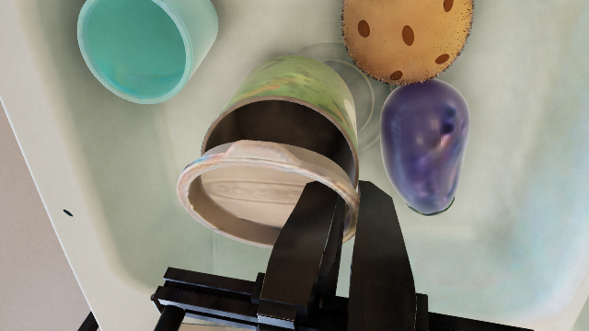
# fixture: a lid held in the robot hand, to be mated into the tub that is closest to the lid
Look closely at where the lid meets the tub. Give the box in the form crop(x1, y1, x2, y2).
crop(110, 10, 410, 310)
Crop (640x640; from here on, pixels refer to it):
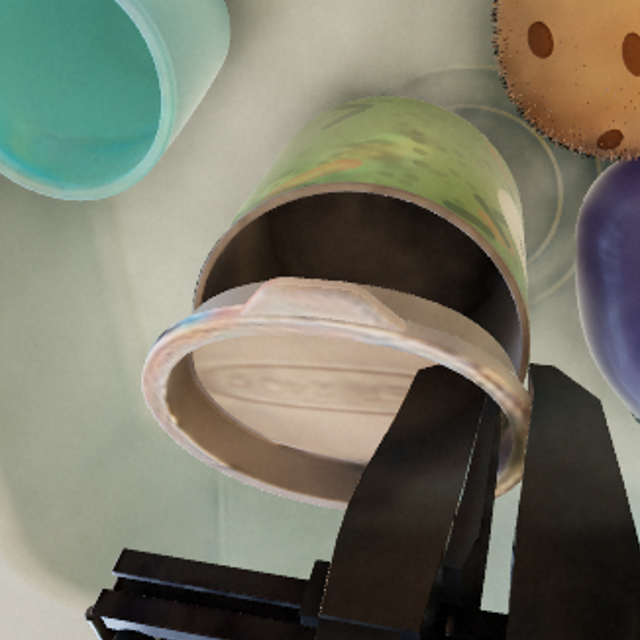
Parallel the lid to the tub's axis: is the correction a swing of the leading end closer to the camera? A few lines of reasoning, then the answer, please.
Leading end at (349, 380)
10 mm back along its center line: (337, 432)
If it were straight, that would be at (338, 415)
The difference has a component of 19.9 px farther from the camera
At about 4.96 px/mm, that's 19.9 / 4.96 = 4.0 mm
Its back end leans asin(4.0 / 10) = 24° that way, so its leading end points closer to the camera
So: no
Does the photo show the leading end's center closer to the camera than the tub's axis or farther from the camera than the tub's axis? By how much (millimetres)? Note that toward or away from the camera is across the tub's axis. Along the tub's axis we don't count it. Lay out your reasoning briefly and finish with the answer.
Leading end at (349, 380), tub at (358, 344)
Gap along the axis ≈ 13.6 mm
Pushed straight in, it lands at (361, 339)
Its miss has a component of 5.9 px closer to the camera
Scale that way ≈ 4.63 px/mm
Offset = 5.9 / 4.63 = 1.3 mm
So: 1.3 mm closer
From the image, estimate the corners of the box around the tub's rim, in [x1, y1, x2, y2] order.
[201, 191, 521, 470]
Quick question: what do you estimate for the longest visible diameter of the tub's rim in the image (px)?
323
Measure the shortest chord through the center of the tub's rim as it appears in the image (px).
272
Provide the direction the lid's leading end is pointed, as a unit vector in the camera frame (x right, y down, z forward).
[0.15, -0.81, 0.57]
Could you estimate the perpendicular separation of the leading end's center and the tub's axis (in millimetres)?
1.3
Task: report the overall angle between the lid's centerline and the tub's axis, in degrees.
24
